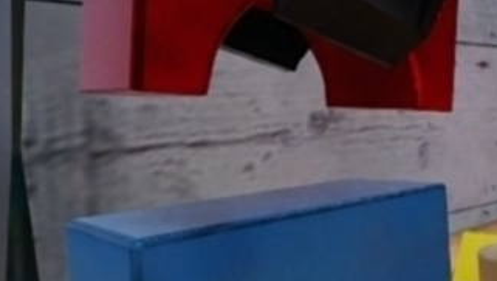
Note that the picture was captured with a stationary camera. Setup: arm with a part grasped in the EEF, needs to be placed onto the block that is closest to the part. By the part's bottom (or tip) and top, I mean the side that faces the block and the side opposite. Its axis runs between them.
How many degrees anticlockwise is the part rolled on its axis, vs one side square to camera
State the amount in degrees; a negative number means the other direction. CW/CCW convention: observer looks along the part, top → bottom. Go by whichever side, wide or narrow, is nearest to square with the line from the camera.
32

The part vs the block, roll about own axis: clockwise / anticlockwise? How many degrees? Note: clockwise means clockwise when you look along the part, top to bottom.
3 deg clockwise

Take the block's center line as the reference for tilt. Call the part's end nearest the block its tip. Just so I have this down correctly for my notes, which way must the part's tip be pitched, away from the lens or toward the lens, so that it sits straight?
Toward

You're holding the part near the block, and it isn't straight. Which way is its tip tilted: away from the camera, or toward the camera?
away

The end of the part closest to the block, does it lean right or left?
It leans left.

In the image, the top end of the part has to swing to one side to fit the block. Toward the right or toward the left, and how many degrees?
Toward the left, 6°
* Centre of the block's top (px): [278, 198]
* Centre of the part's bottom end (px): [283, 103]
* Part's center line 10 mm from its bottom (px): [286, 48]
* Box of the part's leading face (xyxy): [77, 91, 455, 113]
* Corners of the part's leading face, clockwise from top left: [77, 92], [131, 91], [455, 113], [359, 109]
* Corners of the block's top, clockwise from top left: [62, 220], [349, 177], [449, 181], [130, 242]

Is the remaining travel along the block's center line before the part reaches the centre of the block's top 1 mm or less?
No
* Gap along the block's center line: 16.7 mm
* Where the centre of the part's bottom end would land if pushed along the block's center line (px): [289, 196]
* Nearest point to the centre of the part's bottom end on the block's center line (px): [272, 103]
